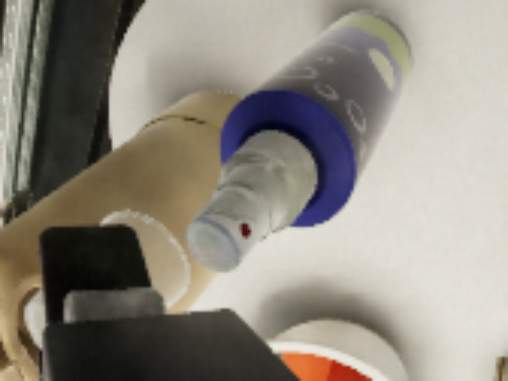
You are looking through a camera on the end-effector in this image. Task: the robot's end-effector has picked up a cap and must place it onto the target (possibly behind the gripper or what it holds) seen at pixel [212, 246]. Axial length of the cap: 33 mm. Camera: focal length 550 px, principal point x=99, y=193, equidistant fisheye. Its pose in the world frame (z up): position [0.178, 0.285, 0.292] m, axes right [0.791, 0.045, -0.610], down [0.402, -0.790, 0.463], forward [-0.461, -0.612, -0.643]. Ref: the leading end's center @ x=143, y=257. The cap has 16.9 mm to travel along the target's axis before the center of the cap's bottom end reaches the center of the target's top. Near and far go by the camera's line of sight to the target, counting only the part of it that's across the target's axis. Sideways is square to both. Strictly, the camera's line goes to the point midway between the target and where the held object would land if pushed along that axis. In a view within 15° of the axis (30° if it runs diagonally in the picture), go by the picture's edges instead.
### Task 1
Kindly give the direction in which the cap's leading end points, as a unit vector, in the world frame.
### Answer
[-0.01, 0.00, -1.00]

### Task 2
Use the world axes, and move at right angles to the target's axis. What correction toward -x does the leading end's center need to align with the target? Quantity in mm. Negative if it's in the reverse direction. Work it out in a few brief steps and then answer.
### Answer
Move to the right ≈ 11.0 mm, along [0.92, -0.40, 0.00]
Move further from the camera ≈ -2.9 mm, along [-0.40, -0.92, 0.00]
x: 11.0 × 0.92 + -2.9 × -0.4 = 11.3 mm
=> -11.3

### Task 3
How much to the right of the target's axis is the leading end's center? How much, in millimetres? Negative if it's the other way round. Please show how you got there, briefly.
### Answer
Leading end at x=143, y=257, target at x=212, y=246
Gap along the axis ≈ 16.9 mm
Pushed straight on, it lands at x=178, y=224
Its miss has a component of 40.6 px to the left
Scale that way ≈ 3.71 px/mm
Offset = 40.6 / 3.71 = 10.9 mm
=> -10.9

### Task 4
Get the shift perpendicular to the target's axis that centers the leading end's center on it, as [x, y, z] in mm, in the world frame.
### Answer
[11.2, -1.8, 0.0]

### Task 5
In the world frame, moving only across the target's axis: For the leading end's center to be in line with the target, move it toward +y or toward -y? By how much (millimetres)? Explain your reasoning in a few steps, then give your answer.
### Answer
Move to the right ≈ 11.0 mm, along [0.92, -0.40, 0.00]
Move further from the camera ≈ -2.9 mm, along [-0.40, -0.92, 0.00]
y: 11.0 × -0.4 + -2.9 × -0.92 = -1.7 mm
=> 1.7 mm -y

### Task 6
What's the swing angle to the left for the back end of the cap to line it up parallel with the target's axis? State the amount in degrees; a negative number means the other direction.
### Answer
1
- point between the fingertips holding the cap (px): x=79, y=276
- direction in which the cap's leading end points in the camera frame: [0.60, -0.47, 0.65]
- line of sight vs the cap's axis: 51°
